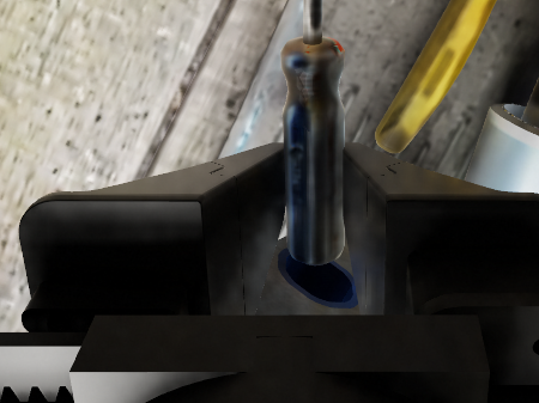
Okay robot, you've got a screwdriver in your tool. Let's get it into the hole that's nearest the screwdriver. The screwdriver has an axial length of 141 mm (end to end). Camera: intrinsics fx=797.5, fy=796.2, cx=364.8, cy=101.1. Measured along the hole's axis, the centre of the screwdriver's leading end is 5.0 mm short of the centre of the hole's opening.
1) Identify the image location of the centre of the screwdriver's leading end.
[315, 256]
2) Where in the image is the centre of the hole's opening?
[319, 276]
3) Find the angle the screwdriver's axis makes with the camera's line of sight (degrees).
56.8
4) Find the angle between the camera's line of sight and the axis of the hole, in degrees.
62.8
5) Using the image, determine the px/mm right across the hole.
3.9
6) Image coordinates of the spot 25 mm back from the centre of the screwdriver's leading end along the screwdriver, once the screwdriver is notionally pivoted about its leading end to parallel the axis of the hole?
[361, 174]
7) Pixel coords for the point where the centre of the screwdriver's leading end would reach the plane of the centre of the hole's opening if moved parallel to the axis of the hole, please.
[307, 272]
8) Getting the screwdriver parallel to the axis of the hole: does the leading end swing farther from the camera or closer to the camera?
closer
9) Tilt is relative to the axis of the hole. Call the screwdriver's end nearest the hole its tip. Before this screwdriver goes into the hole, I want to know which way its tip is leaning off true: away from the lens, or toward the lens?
Away from the lens
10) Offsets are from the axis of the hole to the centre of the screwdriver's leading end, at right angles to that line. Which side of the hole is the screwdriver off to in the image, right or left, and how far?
Left, 3 mm
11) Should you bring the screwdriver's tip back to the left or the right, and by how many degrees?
The left, 24.8°
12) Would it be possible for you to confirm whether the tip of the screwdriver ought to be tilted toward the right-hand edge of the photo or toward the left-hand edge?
It ought to be tilted toward the left-hand edge.
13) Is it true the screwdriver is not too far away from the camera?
Yes
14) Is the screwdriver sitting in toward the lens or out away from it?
in
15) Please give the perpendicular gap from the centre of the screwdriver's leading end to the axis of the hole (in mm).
4
